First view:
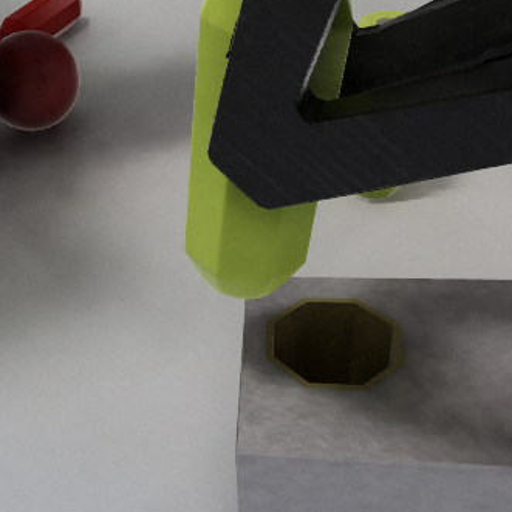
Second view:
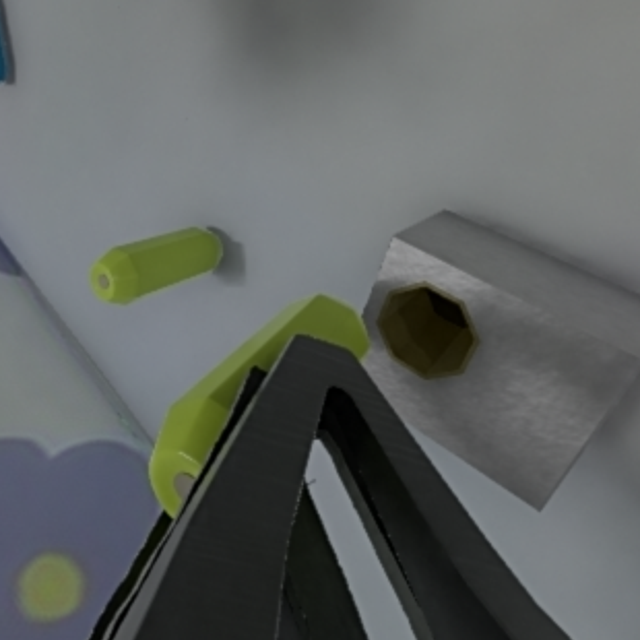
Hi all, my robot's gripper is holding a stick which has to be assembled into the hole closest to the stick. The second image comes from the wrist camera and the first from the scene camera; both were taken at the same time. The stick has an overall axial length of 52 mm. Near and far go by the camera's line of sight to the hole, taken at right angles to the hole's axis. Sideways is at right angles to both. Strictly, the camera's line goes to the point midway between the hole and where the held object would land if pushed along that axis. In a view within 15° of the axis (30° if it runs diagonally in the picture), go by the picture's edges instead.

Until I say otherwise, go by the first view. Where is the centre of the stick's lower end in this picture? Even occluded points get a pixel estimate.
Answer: (240, 273)

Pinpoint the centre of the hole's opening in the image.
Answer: (333, 340)

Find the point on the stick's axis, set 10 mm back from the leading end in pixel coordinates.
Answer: (247, 225)

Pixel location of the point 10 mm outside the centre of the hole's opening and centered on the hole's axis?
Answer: (335, 296)

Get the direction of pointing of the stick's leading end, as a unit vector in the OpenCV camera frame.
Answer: [0.03, 0.77, 0.64]

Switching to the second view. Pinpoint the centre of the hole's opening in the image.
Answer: (424, 331)

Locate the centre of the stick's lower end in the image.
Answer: (336, 324)

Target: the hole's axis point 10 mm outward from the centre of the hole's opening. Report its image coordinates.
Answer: (408, 347)

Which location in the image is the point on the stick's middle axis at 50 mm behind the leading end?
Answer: (195, 482)

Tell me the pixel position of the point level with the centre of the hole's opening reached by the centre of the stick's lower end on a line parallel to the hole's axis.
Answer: (366, 302)

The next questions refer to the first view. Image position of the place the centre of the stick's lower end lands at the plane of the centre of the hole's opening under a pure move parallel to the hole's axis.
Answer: (243, 342)

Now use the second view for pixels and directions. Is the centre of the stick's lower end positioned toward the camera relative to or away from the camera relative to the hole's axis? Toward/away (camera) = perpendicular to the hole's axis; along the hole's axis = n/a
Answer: Away

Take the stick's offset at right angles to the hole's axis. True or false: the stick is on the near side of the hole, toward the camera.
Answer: False

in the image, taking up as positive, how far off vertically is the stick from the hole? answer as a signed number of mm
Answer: +13.5 mm
